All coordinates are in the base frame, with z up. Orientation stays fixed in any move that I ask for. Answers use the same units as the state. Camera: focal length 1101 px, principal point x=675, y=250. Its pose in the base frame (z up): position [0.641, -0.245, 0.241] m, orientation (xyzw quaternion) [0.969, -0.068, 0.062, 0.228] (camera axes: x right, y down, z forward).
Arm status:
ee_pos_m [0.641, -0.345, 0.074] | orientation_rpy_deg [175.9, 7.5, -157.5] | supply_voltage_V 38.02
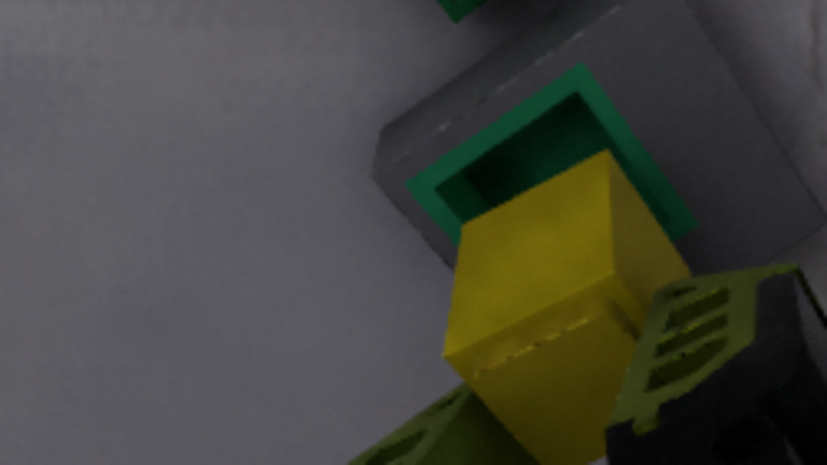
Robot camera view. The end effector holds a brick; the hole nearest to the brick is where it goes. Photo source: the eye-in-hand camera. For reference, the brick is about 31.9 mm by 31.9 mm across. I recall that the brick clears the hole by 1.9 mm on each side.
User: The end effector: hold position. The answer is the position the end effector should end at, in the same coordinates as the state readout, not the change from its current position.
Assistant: [0.641, -0.345, 0.074]
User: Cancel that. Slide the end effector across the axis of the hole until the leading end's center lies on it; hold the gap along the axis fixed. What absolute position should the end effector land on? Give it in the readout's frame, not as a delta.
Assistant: [0.638, -0.344, 0.074]
